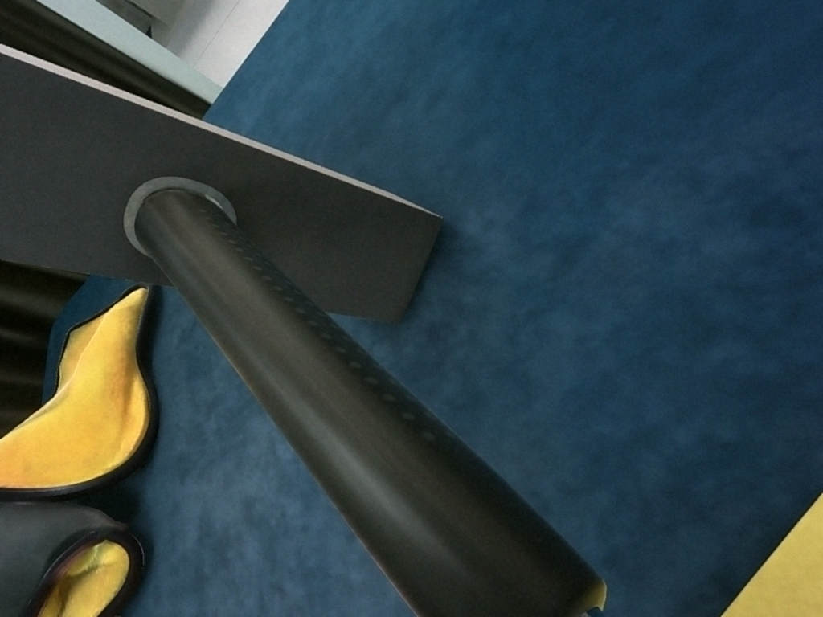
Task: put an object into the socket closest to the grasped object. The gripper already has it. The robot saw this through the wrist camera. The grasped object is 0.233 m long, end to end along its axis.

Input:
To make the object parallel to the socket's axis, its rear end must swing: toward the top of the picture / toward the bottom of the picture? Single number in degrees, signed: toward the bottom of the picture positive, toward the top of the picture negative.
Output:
-4
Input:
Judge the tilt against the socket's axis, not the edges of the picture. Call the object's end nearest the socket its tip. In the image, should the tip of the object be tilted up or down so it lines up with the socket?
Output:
down
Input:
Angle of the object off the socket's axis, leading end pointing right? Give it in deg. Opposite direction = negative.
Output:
-1
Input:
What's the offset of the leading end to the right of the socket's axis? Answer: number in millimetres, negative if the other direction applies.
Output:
-2.7
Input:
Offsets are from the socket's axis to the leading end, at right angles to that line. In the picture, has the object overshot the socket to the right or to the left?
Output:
It has overshot to the left.
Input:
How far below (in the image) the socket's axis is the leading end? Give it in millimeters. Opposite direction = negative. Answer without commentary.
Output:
-3.1
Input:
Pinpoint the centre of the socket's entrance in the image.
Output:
[183, 223]
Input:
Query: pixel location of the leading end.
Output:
[179, 223]
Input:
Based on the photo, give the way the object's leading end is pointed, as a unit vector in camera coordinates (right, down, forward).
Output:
[-0.60, -0.46, 0.65]
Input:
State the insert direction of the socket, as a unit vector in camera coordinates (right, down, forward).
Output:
[-0.58, -0.41, 0.70]
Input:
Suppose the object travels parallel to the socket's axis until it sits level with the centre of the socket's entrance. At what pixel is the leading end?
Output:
[171, 214]
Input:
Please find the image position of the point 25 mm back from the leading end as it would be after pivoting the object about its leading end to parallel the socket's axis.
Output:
[209, 255]
